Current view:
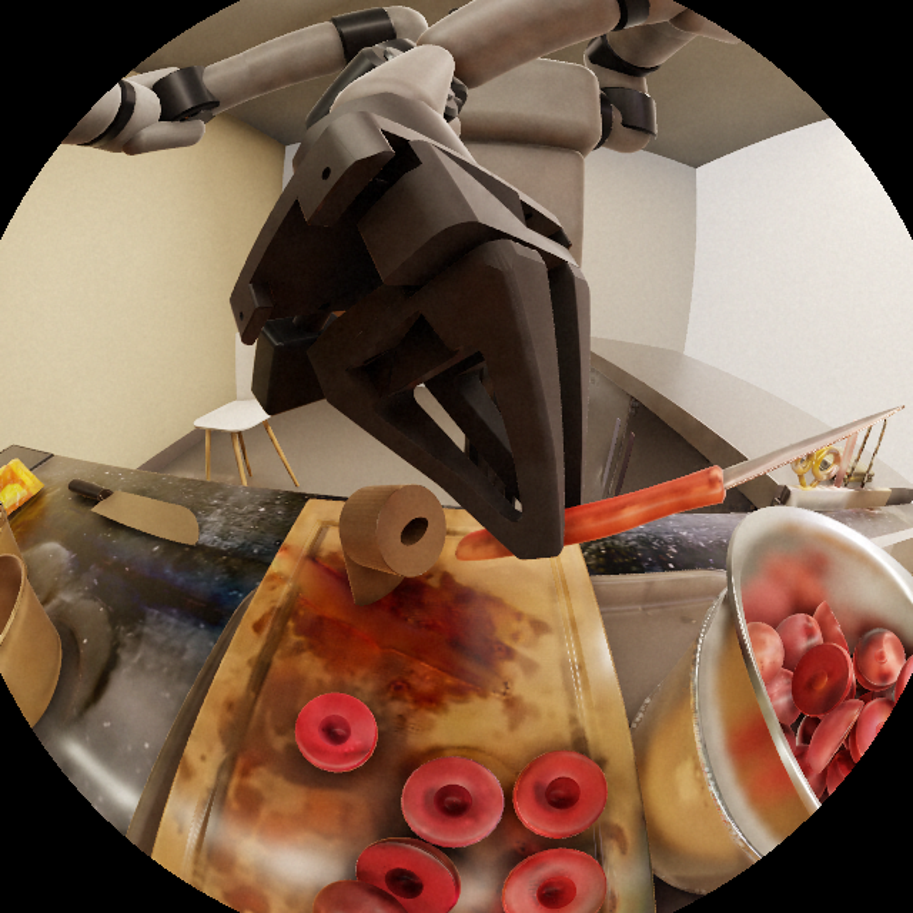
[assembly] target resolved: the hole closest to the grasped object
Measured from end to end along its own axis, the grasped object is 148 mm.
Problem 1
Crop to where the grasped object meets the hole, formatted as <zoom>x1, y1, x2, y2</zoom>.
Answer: <zoom>360, 400, 630, 670</zoom>
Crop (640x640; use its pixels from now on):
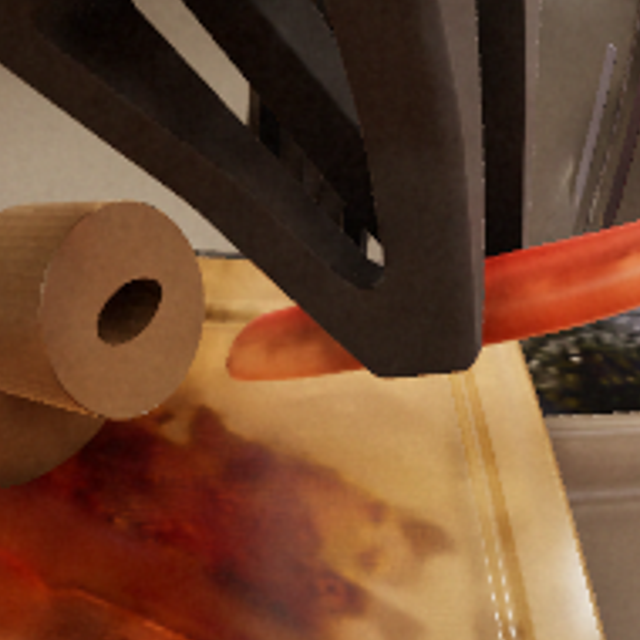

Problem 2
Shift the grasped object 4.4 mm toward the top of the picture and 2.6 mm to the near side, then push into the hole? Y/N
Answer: No. Swing the grasped object's back end 12° toward the bottom of the picture and 7° to the far side, pivoting on its leading end. Then make that move, and slide it straight in.
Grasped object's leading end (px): (250, 349)
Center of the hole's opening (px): (130, 310)
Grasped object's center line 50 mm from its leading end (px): (535, 290)
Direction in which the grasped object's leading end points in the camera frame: [-0.68, 0.30, 0.67]
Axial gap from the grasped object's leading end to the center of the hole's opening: 25.9 mm
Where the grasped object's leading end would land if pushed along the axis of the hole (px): (138, 336)
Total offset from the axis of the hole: 5.1 mm
